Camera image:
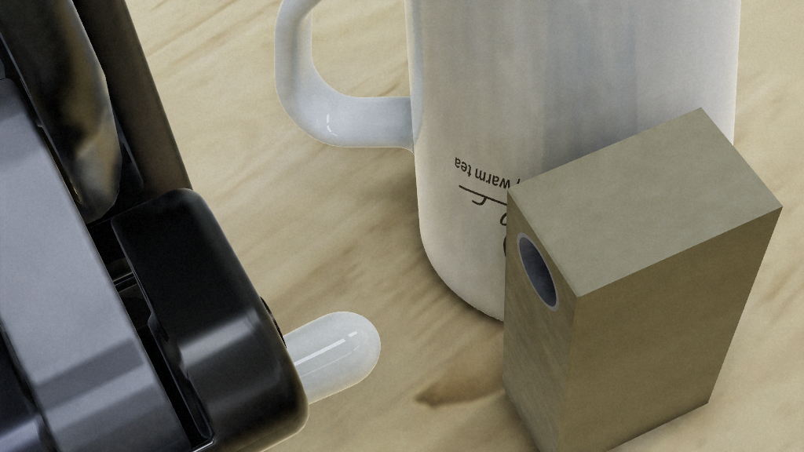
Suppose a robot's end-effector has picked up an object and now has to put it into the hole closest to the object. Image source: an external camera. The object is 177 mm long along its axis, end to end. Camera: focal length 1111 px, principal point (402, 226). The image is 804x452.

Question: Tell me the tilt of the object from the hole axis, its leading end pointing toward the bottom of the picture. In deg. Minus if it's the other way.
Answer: -1
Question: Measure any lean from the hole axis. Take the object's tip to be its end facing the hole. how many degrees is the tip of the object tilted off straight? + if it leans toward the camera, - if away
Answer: -4°
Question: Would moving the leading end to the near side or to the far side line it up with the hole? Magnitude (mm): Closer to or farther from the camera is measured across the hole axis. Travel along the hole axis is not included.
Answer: far side, 1.8 mm
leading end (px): (376, 332)
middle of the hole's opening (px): (537, 271)
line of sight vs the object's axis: 78°
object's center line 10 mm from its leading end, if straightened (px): (325, 354)
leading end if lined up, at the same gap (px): (379, 340)
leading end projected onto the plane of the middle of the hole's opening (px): (536, 262)
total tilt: 4°
